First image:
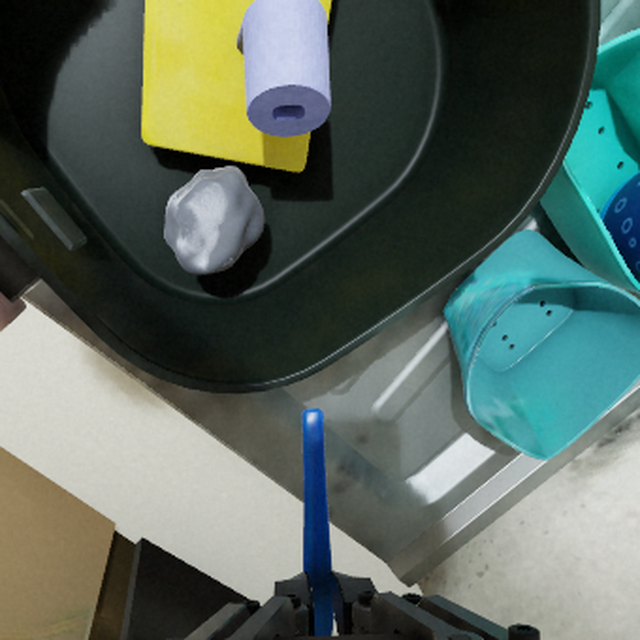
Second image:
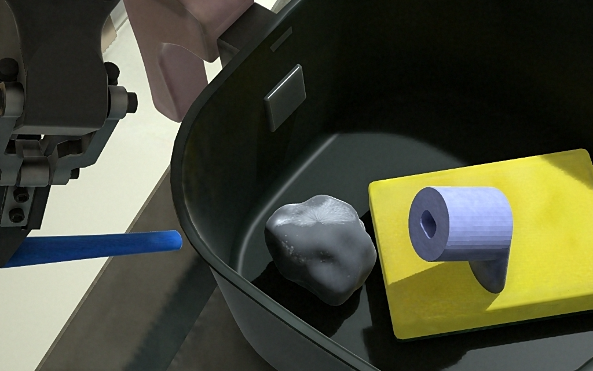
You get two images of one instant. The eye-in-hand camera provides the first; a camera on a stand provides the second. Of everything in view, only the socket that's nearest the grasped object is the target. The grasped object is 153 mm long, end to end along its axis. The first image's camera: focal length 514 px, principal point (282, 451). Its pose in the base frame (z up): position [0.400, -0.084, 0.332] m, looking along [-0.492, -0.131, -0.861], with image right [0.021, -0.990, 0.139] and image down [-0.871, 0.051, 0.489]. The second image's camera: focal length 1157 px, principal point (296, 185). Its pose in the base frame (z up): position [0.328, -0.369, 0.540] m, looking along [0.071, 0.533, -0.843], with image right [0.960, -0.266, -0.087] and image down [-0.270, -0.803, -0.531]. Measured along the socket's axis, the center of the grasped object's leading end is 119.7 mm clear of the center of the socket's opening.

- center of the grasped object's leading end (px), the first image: (312, 408)
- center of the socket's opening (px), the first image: (288, 112)
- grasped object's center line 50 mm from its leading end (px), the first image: (316, 524)
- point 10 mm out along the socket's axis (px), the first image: (289, 138)
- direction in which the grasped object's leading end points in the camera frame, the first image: [-0.05, -0.99, -0.12]
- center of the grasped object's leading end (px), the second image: (180, 239)
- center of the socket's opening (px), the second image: (428, 224)
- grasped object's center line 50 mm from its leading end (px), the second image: (56, 249)
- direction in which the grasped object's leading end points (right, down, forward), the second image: [0.92, -0.05, 0.40]
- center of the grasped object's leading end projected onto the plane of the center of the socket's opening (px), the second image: (429, 236)
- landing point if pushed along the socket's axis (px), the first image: (299, 117)

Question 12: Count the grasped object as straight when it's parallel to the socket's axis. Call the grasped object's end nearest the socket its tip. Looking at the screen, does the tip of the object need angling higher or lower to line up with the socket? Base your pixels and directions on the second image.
Lower

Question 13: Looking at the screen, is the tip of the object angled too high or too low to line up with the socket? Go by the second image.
Too high

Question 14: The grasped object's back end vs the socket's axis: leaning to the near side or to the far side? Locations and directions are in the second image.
far side

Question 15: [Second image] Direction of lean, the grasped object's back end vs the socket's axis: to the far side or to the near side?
far side

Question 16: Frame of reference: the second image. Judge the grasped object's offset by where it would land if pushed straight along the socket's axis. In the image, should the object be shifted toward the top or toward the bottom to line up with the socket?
Toward the top

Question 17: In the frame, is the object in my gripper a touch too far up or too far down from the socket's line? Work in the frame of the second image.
down

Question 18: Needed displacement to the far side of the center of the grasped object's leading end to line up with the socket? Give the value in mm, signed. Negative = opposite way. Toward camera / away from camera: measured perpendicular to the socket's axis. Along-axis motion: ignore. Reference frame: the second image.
0
